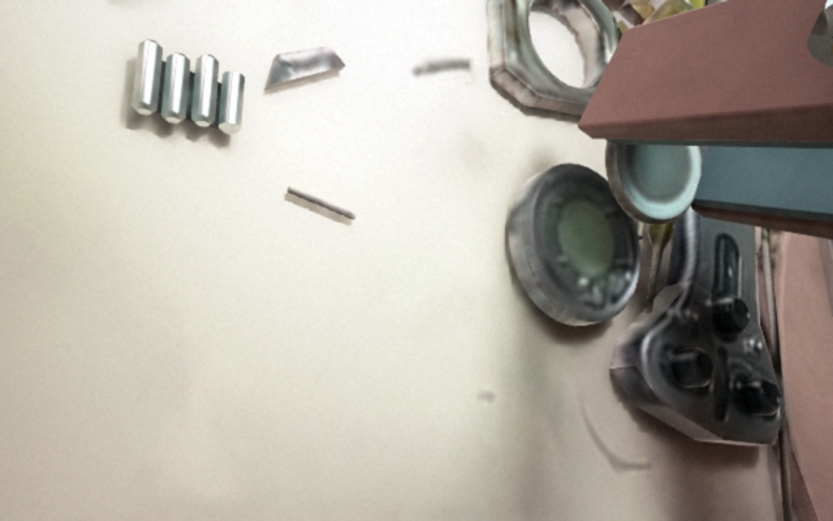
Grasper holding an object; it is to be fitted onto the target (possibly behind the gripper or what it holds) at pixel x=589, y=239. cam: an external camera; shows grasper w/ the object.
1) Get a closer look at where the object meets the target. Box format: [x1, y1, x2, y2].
[403, 0, 833, 430]
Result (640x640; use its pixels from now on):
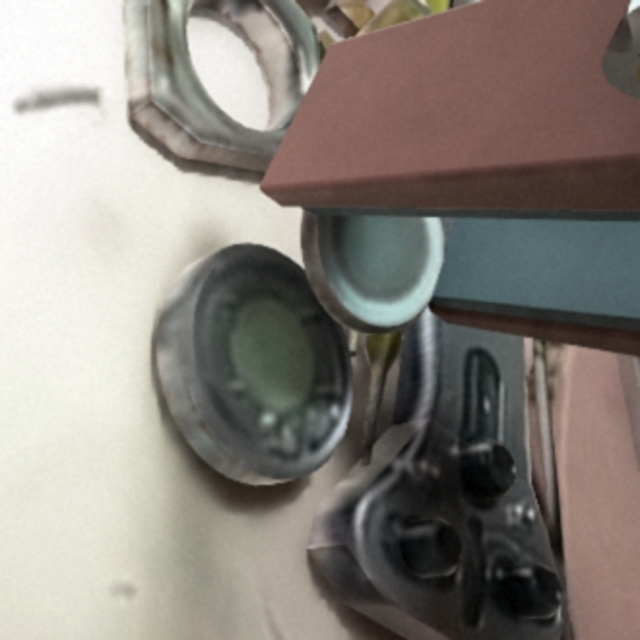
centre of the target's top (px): (276, 356)
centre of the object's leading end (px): (365, 243)
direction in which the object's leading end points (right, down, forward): [-0.47, 0.01, 0.88]
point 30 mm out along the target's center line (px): (473, 291)
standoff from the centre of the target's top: 1.3 cm
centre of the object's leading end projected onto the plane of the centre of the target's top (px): (288, 275)
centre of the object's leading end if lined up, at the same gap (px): (355, 330)
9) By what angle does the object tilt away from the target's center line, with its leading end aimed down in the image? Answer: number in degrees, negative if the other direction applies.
-10
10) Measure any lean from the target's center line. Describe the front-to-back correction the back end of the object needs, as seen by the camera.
Leaning away from the camera
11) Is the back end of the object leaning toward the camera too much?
Yes
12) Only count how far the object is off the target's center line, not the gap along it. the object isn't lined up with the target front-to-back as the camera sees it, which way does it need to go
forward, toward the camera
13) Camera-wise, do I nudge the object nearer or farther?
nearer
